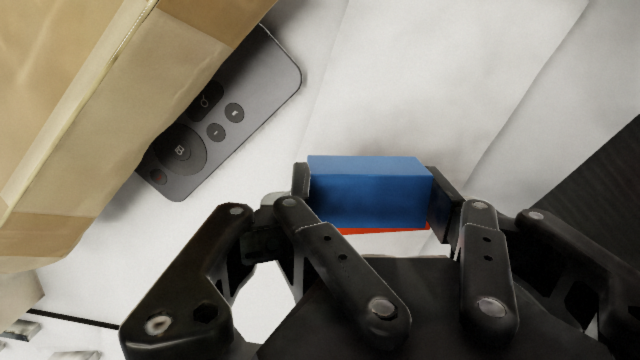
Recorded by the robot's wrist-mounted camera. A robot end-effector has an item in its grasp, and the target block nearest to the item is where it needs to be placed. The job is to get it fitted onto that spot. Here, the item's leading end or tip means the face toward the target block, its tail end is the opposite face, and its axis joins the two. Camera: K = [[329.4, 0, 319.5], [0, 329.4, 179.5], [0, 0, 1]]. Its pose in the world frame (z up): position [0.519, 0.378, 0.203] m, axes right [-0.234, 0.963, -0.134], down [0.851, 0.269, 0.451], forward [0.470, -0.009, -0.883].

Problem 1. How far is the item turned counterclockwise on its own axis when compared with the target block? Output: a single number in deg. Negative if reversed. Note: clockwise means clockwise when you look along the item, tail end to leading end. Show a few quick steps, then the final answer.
Across its leading end, its midline runs from x=306, y=179 to x=412, y=180
Matched to the target block, that would run from x=307, y=188 to x=412, y=170
So it's rolled about 11° clockwise
Answer: -11
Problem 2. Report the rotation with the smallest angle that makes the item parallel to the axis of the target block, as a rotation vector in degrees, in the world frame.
[8, 7, 0]
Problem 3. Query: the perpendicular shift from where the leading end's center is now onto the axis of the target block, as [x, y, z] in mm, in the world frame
[23.0, 18.7, 0.0]
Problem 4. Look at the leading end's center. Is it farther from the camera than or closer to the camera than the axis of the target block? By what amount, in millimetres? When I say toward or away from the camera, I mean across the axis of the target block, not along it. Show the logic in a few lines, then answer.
Leading end at x=360, y=179, target block at x=379, y=214
Gap along the axis ≈ 7.5 mm
Pushed straight on, it lands at x=360, y=173
Its miss has a component of 40.9 px closer to the camera
Scale that way ≈ 1.48 px/mm
Offset = 40.9 / 1.48 = 27.6 mm
Answer: 27.6 mm closer
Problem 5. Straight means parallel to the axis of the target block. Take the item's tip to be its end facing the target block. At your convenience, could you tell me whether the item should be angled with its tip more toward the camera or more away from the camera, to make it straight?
Toward
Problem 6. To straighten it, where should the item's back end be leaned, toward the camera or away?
It should be leaned away from the camera.
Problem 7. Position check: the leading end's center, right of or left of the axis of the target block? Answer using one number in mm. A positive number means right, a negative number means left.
-10.9
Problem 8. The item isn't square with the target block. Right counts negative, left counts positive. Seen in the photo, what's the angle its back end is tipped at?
-10°
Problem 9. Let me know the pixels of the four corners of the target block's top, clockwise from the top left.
x=327, y=198, x=429, y=190, x=431, y=230, x=334, y=236
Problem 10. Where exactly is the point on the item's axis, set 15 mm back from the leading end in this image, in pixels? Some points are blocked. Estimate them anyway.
x=364, y=190
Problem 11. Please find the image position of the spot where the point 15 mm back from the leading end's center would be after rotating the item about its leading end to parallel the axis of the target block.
x=359, y=192
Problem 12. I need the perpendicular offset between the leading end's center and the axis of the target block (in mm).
29.6
